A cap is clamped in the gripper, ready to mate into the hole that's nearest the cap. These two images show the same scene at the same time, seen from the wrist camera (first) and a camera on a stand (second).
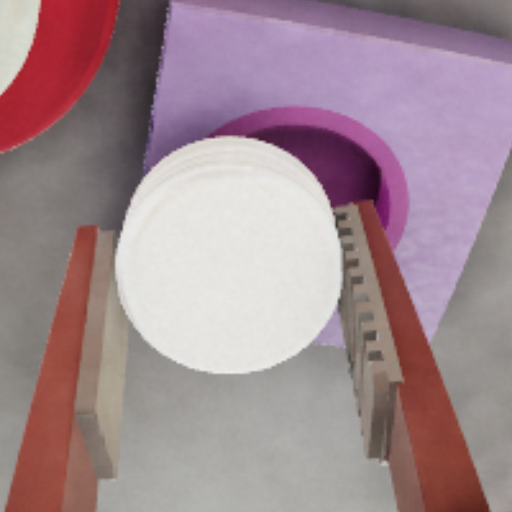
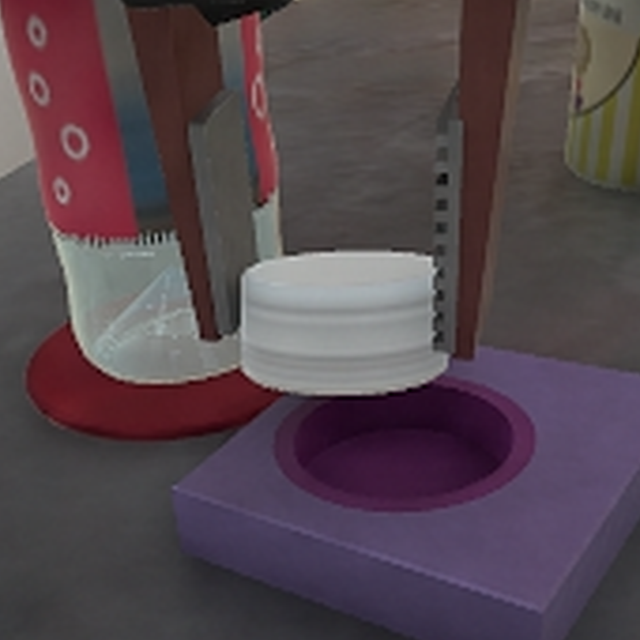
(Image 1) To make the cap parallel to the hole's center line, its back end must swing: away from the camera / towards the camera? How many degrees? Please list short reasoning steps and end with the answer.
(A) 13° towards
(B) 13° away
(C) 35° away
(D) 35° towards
If it were straight, the cap would be seen about 35° from end-on
It's seen about 22° from end-on
Its back end leans 35 - 22 = 13° towards the camera, so its leading end points away from the camera
Final answer: B
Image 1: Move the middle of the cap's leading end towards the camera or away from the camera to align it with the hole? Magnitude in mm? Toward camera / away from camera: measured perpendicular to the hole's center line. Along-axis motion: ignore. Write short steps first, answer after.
Image 1: leading end at (229, 236), hole at (289, 215)
Image 2: leading end at (343, 366), hole at (400, 436)
Let g be the gap along the axis, d the offset away from image 1's camera, and s the offset to the right in image 1
s ≈ -12.1 mm
In image 1 it looks 2.3 mm out along the axis: 0.56 g + 0.83 d + 0.05 s = 2.3
In image 2 it looks 14.1 mm out along the axis: 0.85 g - 0.52 d - 0.12 s = 14.1
Solving: g = 12.0 mm, d = -4.6 mm
Final answer: Away, 4.6 mm
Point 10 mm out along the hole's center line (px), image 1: (293, 244)
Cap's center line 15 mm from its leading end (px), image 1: (229, 269)
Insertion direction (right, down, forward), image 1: [0.04, -0.49, 0.87]
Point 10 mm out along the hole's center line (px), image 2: (400, 391)
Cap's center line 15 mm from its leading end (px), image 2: (344, 289)
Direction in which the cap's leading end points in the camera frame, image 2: [0.06, 0.91, 0.42]
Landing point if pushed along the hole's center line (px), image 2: (346, 419)
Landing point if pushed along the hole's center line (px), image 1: (229, 202)
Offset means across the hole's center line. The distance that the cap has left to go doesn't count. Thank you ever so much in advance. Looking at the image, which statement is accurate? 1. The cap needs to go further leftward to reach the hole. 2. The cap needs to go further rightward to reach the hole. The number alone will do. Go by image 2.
2
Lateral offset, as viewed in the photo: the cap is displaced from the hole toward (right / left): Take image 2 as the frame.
Left
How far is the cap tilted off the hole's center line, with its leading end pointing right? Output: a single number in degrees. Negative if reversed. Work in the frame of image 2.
-3
